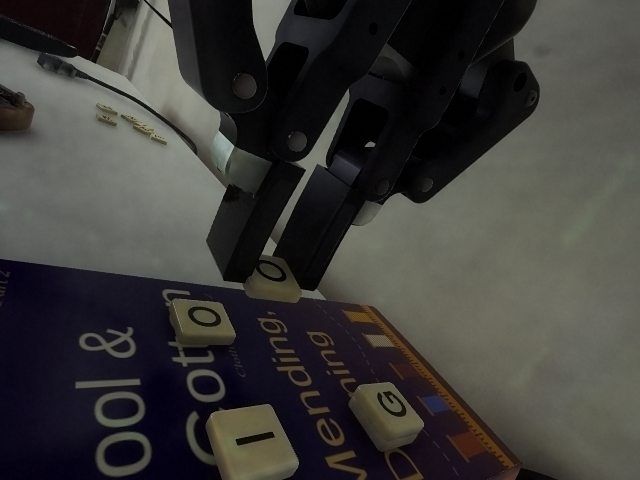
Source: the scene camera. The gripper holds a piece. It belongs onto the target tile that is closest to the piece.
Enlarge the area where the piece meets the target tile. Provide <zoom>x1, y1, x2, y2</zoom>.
<zoom>130, 200, 330, 400</zoom>
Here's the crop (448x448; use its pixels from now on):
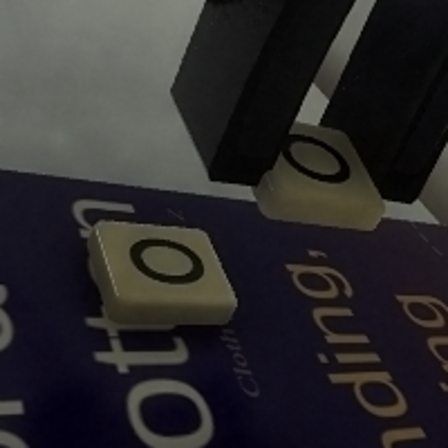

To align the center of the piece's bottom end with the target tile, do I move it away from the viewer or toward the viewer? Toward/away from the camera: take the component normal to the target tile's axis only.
Away

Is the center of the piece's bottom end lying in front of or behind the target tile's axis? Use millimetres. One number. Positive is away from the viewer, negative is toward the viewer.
-2

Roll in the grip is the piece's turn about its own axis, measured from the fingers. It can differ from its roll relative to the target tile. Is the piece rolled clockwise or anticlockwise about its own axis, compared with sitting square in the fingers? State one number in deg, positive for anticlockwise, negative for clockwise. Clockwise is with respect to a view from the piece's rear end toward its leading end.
-1

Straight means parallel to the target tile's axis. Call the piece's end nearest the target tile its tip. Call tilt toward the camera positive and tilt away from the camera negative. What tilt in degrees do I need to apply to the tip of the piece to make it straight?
+6°
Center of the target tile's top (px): (167, 260)
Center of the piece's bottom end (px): (302, 180)
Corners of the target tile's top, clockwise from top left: (92, 216), (207, 227), (243, 304), (118, 301)
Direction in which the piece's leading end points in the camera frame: [-0.51, 0.79, 0.35]
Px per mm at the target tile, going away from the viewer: 3.8

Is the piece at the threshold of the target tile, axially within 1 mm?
No
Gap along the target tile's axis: 23 mm
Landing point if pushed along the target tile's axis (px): (241, 299)
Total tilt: 7°
